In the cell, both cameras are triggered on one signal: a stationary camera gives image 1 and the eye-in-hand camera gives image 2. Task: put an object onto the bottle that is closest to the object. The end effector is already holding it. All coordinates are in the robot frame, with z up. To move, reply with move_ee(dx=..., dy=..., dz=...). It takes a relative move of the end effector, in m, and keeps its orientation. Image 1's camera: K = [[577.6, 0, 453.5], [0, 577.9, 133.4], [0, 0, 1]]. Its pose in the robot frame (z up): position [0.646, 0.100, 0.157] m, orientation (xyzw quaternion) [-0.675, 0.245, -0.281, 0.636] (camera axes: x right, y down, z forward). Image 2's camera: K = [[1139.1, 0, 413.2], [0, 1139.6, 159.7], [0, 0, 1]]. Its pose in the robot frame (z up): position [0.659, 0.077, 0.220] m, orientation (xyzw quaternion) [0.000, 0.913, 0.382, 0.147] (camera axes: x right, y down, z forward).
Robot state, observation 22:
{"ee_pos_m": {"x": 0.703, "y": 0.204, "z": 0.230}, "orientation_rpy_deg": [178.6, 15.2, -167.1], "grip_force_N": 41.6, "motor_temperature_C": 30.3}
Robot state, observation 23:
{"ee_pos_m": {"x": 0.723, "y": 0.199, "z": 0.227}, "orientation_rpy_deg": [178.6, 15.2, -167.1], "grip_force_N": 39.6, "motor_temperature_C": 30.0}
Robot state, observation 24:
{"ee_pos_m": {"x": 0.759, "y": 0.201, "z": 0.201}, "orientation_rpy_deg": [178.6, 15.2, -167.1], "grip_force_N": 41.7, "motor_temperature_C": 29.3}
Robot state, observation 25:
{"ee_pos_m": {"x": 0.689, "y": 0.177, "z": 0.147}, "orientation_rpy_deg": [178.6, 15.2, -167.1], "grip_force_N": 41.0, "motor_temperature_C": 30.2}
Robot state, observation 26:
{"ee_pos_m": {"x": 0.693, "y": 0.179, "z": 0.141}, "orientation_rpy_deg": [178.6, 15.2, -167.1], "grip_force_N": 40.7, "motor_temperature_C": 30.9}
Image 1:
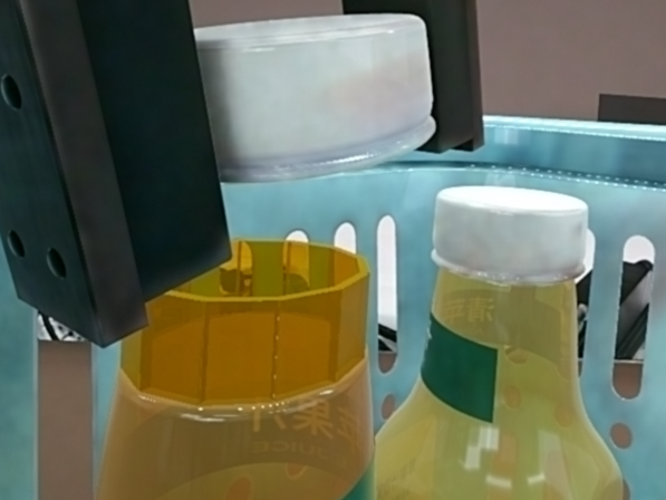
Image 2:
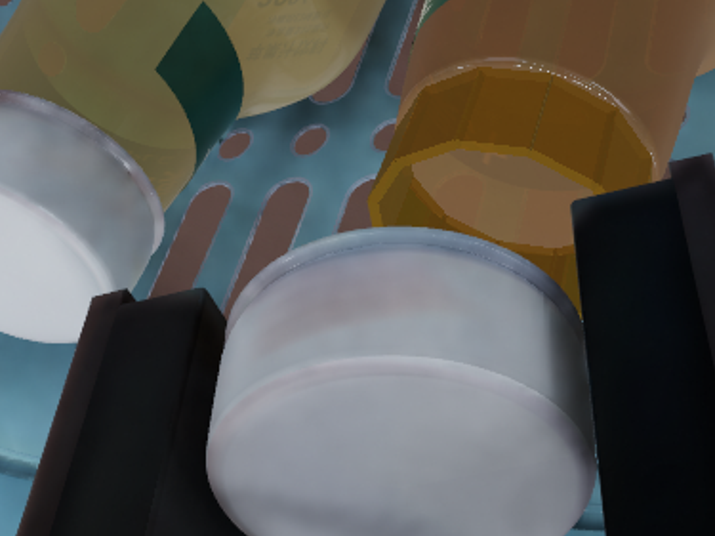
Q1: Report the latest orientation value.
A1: [178.6, 15.2, -167.1]

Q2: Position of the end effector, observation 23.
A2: {"x": 0.723, "y": 0.199, "z": 0.227}

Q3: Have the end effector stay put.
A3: move_ee(dx=0.000, dy=0.000, dz=0.000)
